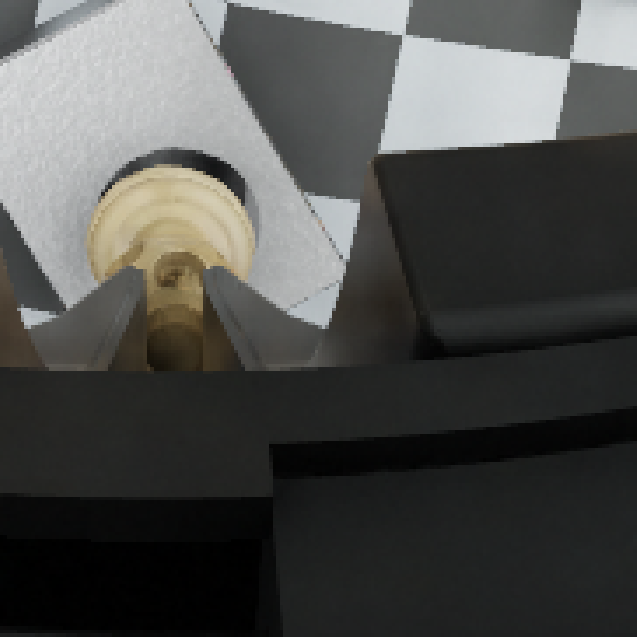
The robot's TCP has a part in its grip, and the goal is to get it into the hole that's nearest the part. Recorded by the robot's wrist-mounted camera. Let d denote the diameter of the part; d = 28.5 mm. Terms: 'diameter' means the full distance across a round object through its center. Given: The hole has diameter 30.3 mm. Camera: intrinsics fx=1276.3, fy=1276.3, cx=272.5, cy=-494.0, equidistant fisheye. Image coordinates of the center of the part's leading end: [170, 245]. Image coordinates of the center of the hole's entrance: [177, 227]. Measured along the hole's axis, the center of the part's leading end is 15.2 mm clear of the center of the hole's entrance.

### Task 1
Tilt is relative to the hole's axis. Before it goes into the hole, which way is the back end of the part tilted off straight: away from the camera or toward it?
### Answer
The back end is tilted 4° toward the camera.

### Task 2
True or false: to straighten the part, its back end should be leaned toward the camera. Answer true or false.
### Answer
false

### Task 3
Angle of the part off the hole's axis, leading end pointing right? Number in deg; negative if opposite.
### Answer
1
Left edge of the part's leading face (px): [85, 252]
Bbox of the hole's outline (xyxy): [93, 149, 260, 303]
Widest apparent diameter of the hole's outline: 167 px
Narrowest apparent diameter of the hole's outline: 154 px
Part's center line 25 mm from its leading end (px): [171, 278]
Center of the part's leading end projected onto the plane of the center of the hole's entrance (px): [167, 223]
